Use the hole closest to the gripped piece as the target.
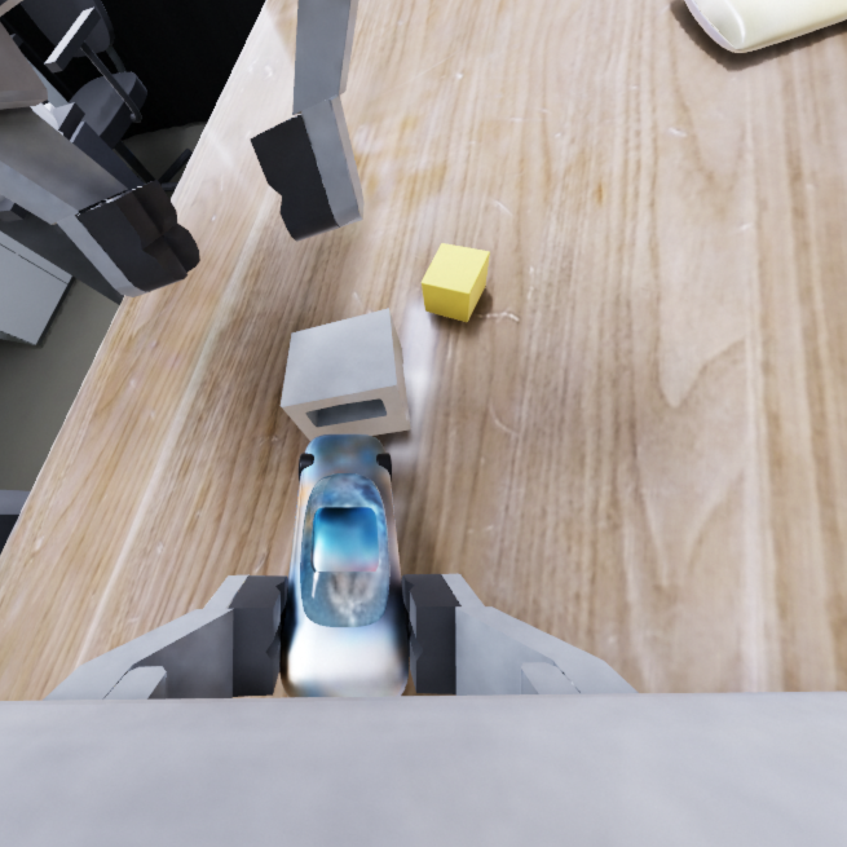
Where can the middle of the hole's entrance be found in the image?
(346, 413)
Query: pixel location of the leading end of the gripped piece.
(345, 434)
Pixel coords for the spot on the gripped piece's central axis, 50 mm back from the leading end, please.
(345, 573)
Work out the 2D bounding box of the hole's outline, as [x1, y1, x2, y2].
[303, 397, 388, 427]
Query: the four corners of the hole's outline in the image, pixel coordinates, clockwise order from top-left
(303, 411), (381, 397), (388, 415), (315, 427)
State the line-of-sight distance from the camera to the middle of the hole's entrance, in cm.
13.4 cm
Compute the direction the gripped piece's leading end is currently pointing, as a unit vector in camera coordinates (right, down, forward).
[-0.01, -0.73, 0.69]
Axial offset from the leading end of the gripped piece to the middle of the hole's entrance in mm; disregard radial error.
13 mm
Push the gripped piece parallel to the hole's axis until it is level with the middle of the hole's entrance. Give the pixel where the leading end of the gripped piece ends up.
(345, 407)
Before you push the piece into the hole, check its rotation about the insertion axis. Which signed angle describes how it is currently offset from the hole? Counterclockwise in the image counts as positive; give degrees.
-18°
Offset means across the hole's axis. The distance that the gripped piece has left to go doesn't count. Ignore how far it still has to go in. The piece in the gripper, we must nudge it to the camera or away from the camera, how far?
Away from the camera, 4 mm.
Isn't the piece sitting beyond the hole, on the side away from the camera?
No
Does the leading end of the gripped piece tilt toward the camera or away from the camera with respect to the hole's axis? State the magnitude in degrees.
away, 9 degrees
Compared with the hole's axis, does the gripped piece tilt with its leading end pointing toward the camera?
no
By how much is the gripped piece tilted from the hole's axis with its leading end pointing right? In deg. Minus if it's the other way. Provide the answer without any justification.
0
